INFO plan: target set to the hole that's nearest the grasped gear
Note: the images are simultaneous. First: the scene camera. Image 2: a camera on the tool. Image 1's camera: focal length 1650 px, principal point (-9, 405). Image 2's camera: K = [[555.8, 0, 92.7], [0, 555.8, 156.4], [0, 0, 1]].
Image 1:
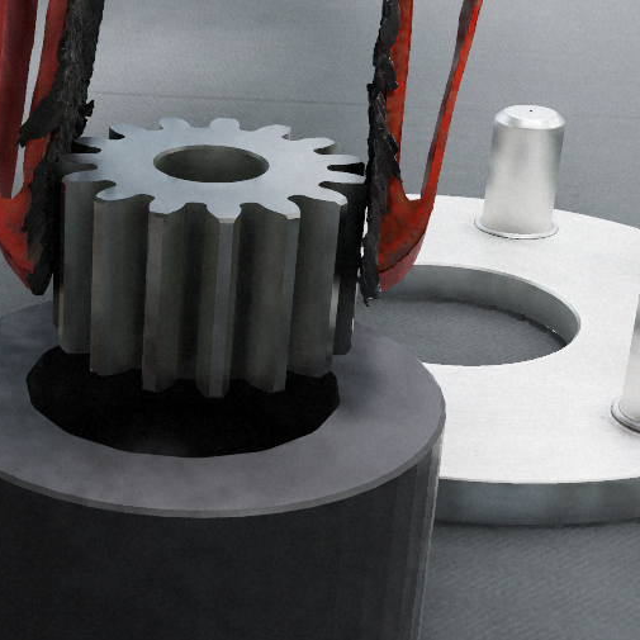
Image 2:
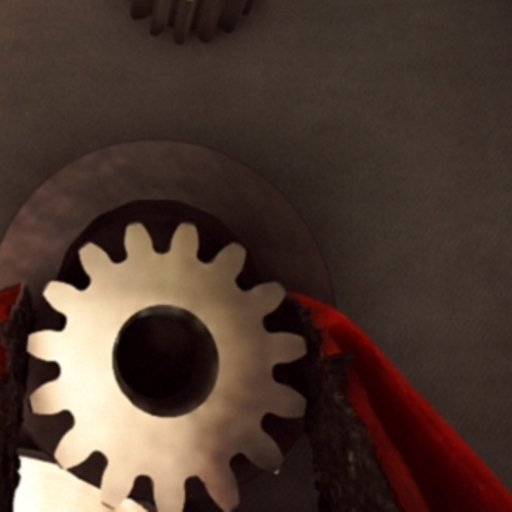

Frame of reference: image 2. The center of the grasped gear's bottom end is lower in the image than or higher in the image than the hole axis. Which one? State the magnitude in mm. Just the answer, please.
lower, 10 mm
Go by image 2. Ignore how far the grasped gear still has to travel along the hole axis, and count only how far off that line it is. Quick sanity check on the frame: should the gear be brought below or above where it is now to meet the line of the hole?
Above
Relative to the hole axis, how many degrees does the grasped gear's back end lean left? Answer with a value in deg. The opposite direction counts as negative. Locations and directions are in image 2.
1
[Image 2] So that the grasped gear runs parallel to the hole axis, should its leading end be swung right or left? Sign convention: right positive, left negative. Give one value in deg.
-1
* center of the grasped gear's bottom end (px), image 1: (200, 331)
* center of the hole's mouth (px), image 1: (181, 383)
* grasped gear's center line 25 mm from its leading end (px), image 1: (210, 164)
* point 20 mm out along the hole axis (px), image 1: (186, 249)
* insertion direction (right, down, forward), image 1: [0.02, 0.89, 0.45]
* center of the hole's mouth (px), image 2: (159, 302)
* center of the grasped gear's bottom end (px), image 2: (155, 355)
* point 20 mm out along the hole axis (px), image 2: (168, 296)
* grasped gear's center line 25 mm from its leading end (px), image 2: (165, 359)
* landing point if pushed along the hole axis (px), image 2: (153, 354)
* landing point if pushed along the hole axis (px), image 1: (199, 355)
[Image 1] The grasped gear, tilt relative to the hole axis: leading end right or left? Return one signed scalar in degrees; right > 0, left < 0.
-1
